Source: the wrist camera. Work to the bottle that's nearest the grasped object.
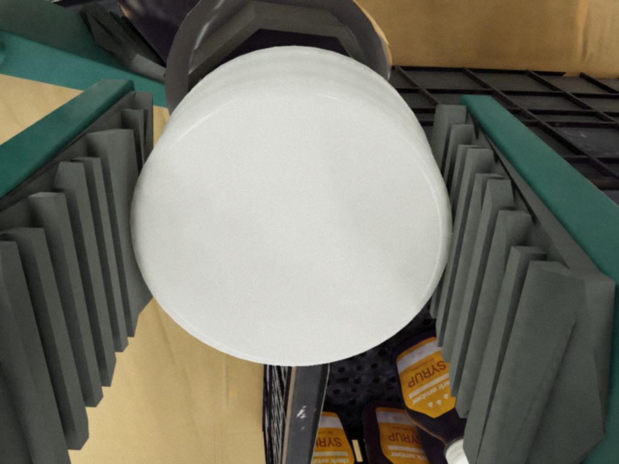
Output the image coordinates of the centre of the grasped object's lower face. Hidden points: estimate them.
(294, 180)
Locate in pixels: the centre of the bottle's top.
(289, 125)
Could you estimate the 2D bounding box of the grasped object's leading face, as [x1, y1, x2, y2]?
[162, 45, 426, 287]
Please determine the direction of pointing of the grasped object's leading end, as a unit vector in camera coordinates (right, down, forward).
[0.00, -0.49, 0.87]
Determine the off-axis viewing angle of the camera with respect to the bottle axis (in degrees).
19.6
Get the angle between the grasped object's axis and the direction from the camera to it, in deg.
24.2
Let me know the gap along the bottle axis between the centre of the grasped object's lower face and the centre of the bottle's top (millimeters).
7.7
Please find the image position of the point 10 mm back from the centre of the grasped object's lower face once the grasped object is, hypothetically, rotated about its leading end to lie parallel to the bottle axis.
(302, 213)
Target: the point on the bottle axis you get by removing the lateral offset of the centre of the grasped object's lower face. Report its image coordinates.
(294, 144)
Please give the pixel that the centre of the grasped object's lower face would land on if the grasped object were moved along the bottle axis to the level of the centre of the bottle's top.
(290, 159)
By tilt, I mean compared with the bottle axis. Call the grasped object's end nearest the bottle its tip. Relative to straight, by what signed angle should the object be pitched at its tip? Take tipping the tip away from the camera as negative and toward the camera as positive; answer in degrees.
+1.6°
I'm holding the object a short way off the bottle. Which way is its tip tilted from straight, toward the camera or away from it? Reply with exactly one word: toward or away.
away
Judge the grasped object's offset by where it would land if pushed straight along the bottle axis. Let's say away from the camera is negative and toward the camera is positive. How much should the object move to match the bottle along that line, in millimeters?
+5.2 mm
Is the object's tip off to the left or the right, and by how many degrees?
The right, 6.4°
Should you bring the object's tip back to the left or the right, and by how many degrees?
The left, 6.4°
